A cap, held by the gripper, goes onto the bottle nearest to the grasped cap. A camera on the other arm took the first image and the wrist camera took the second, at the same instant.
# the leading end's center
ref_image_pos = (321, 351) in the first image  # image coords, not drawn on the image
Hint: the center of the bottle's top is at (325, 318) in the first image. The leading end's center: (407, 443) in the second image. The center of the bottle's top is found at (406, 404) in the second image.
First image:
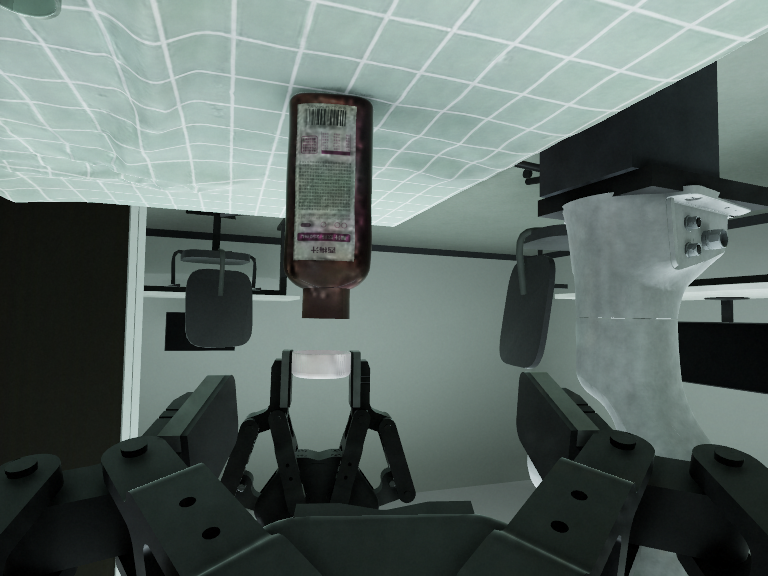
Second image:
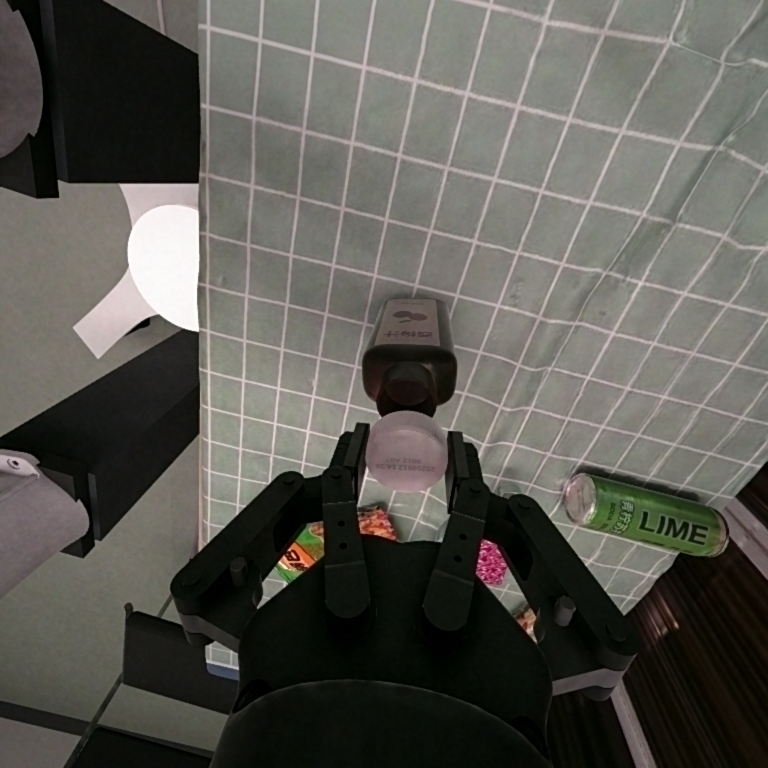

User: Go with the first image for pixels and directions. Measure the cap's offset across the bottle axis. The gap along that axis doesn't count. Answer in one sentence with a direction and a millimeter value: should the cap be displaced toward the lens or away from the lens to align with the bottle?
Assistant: It should be displaced 10.0 mm away from the lens.

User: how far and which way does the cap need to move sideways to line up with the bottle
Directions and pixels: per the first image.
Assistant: 2.3 mm right

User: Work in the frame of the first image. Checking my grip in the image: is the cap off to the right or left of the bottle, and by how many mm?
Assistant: Left, 2.3 mm
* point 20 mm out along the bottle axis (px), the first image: (325, 346)
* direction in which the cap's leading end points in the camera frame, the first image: [0.02, -1.00, 0.06]
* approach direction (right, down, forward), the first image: [0.02, -1.00, 0.06]
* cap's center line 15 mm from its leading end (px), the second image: (405, 462)
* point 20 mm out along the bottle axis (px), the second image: (404, 424)
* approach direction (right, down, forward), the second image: [0.10, -0.47, 0.88]
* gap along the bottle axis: 23.4 mm
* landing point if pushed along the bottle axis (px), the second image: (409, 419)
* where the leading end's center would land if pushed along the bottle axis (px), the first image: (322, 318)

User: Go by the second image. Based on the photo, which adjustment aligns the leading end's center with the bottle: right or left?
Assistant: left

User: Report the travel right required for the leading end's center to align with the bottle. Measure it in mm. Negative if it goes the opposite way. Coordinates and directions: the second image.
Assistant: -2.4
